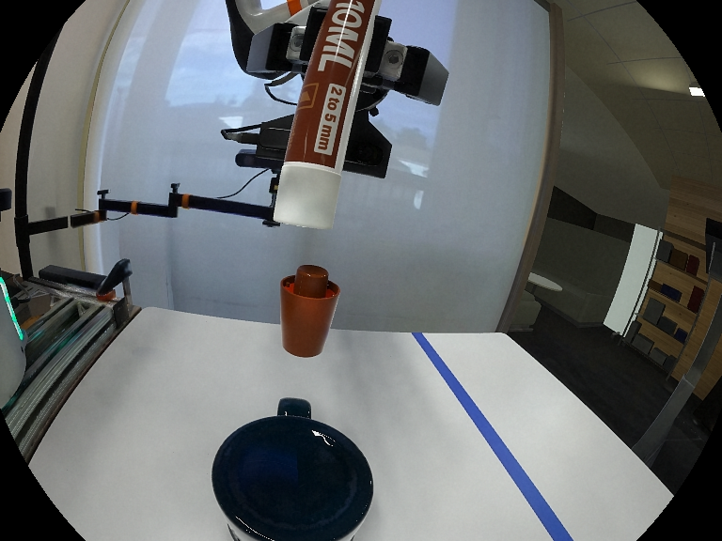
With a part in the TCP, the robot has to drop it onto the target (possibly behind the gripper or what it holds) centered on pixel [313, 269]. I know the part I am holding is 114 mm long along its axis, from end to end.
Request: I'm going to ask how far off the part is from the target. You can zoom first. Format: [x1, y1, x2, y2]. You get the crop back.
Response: [170, 90, 400, 320]
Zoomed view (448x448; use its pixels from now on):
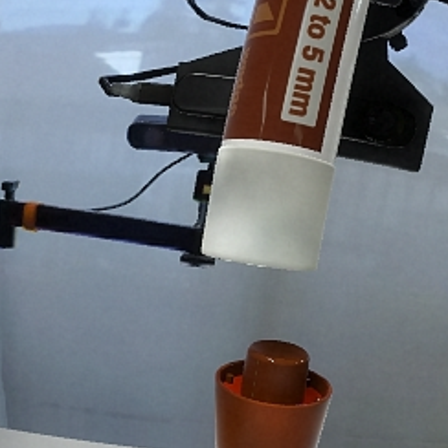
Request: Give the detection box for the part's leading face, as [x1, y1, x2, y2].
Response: [200, 252, 316, 271]
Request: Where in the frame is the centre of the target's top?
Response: [278, 349]
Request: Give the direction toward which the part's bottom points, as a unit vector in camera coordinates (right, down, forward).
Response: [-0.18, 0.96, 0.21]
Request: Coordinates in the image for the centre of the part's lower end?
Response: [258, 261]
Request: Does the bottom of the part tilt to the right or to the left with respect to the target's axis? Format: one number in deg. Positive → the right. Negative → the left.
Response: 0
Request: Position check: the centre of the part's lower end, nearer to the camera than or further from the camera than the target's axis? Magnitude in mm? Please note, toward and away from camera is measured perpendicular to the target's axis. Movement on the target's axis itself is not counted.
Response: Further, 1.1 mm
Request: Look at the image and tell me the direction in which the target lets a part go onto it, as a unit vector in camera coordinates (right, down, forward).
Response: [-0.20, 0.93, 0.30]
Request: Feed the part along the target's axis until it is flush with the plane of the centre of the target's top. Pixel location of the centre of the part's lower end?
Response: [247, 342]
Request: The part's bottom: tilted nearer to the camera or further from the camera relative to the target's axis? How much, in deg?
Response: Nearer, 5 deg
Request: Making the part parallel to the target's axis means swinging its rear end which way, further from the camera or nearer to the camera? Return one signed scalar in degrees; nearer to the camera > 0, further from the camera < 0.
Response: 5
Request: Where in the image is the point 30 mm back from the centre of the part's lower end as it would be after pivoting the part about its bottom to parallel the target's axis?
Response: [295, 66]
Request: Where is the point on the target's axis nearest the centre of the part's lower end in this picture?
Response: [292, 267]
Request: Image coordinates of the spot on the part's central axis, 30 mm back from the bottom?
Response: [295, 70]
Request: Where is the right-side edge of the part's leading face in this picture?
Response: [316, 270]
